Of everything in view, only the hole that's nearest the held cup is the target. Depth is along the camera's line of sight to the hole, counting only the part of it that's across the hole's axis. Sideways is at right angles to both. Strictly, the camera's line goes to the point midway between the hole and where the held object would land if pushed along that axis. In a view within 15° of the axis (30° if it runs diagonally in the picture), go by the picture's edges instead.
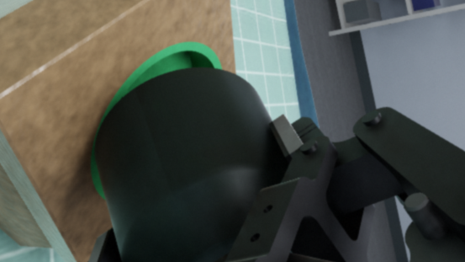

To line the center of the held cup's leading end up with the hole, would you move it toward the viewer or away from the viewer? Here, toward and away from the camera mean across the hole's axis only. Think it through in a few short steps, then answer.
Leading end at (183, 139), hole at (165, 125)
Gap along the axis ≈ 20.2 mm
Pushed straight in, it lands at (151, 118)
Its miss has a component of 14.7 px toward the viewer
Scale that way ≈ 1.2 px/mm
Offset = 14.7 / 1.2 = 12.2 mm
Answer: Away

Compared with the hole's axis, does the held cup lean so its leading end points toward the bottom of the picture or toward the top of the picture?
Up

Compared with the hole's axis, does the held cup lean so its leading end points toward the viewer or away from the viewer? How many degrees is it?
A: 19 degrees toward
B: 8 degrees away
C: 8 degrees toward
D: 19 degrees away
D
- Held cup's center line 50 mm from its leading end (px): (221, 236)
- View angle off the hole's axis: 57 degrees
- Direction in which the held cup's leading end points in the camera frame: [-0.29, -0.54, 0.79]
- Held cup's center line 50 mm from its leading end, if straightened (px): (278, 203)
